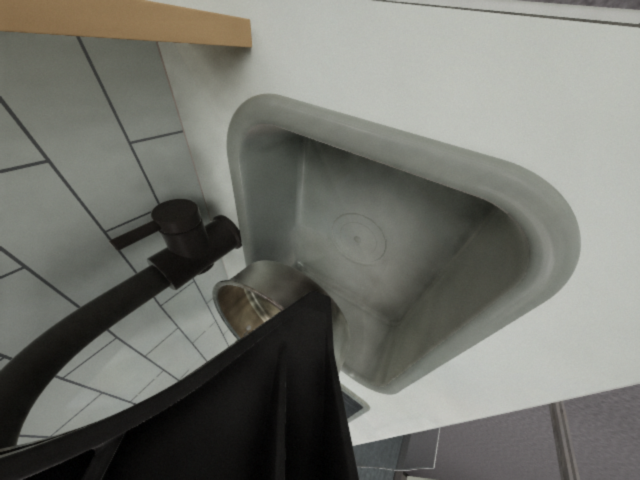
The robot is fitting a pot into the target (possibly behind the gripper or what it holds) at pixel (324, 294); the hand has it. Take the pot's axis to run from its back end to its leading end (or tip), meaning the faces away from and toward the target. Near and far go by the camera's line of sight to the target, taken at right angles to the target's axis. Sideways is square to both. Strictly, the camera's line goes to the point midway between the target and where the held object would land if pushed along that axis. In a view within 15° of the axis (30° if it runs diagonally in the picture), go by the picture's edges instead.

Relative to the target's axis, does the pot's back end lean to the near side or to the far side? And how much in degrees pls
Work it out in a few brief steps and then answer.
If it were straight, the pot would be seen about 67° from end-on
It's seen about 63° from end-on
Its back end leans 67 - 63 = 4° to the near side, so its leading end points to the far side
Answer: 4° to the near side
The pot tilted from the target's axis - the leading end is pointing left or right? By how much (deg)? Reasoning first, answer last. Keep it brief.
Leading end at (295, 308)
10 mm back along its center line: (287, 318)
If it were straight, that would be at (286, 318)
The difference has a component of 0.2 px right
At about 1.45 px/mm, that's 0.2 / 1.45 = 0.1 mm
Its back end leans asin(0.1 / 10) = 1° that way, so its leading end points left
Answer: 1° left
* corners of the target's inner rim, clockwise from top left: (224, 105), (598, 235), (377, 394), (258, 308)
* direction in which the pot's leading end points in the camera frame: [0.50, -0.51, 0.70]
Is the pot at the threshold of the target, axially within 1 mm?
no
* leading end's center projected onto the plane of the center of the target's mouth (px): (313, 285)
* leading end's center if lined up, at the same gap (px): (307, 317)
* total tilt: 4°
